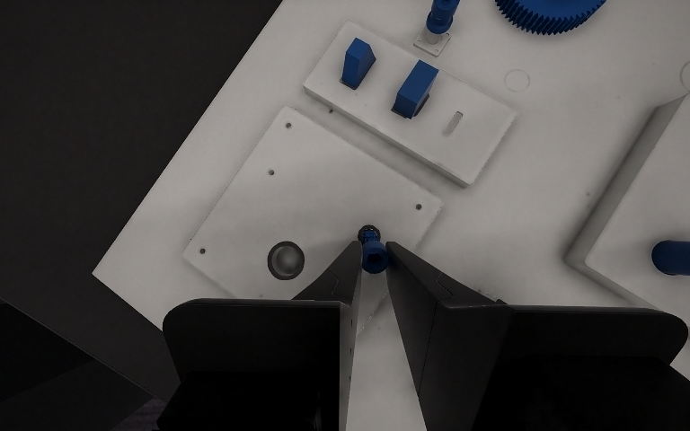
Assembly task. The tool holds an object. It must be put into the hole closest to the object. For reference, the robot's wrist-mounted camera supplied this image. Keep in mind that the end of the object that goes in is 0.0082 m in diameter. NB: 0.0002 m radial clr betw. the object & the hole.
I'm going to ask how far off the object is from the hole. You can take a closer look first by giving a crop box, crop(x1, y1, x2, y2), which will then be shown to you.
crop(310, 170, 410, 270)
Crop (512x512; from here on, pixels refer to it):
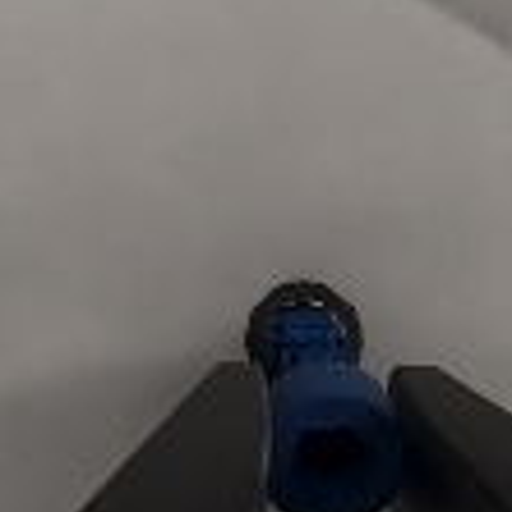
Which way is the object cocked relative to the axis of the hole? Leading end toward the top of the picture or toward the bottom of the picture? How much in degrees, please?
up, 21°
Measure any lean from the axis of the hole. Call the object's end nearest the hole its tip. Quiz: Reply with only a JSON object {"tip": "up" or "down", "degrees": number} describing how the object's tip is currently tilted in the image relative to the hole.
{"tip": "up", "degrees": 21}
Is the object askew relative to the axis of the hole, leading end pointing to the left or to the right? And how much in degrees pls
left, 3°
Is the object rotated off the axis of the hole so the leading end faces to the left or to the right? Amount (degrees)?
left, 3°
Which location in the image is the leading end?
[305, 342]
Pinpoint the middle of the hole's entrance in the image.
[304, 339]
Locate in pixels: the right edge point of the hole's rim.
[345, 339]
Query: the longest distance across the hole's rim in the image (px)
81 px
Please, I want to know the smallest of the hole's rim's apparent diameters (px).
79 px
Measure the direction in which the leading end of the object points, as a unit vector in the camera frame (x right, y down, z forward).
[0.02, -0.27, 0.96]
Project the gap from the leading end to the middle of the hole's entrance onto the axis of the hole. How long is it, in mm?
Unclear from nearly end-on: about 0 to 7 mm. A side view would help.
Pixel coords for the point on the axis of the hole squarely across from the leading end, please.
[304, 339]
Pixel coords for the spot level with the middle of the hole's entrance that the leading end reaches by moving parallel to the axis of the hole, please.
[304, 342]
